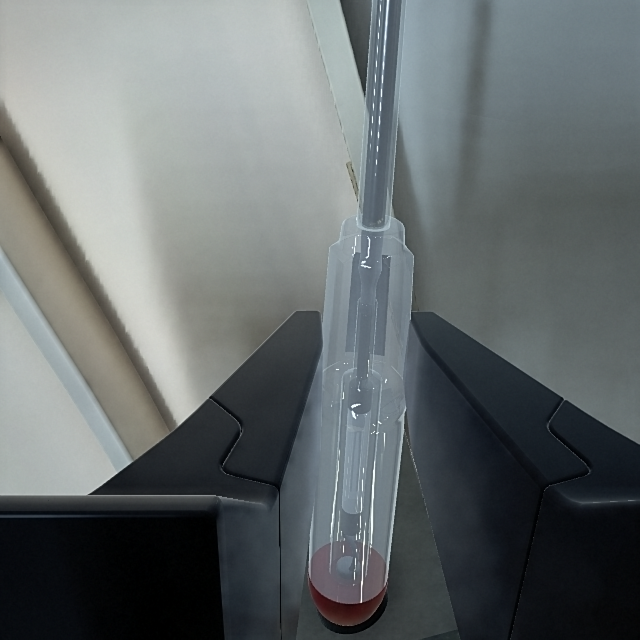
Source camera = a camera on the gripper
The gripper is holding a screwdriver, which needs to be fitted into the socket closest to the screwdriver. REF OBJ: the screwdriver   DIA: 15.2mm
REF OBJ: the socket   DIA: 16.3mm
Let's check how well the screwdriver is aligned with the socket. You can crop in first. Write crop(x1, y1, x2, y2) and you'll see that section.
crop(110, 250, 500, 640)
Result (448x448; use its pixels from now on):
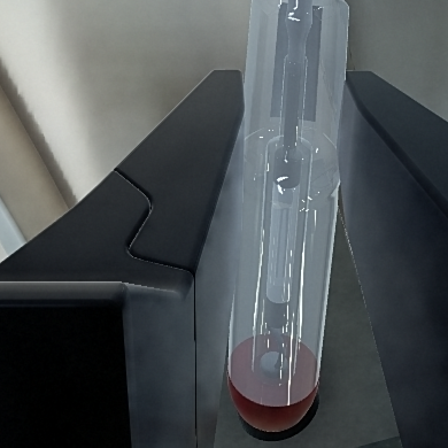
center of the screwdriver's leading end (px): x=271, y=403
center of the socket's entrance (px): x=277, y=401
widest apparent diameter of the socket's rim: 86 px
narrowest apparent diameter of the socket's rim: 71 px
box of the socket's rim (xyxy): [236, 365, 319, 441]
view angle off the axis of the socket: 38°
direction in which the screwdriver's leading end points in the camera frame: [-0.03, 0.87, 0.49]
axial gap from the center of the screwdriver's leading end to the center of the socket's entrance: 15.2 mm
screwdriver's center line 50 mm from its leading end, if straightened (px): x=174, y=183

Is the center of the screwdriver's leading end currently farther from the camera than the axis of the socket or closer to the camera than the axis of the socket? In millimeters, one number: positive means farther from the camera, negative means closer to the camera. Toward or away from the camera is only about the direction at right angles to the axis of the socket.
-11.6

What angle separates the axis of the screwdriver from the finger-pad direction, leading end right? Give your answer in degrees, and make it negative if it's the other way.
-1
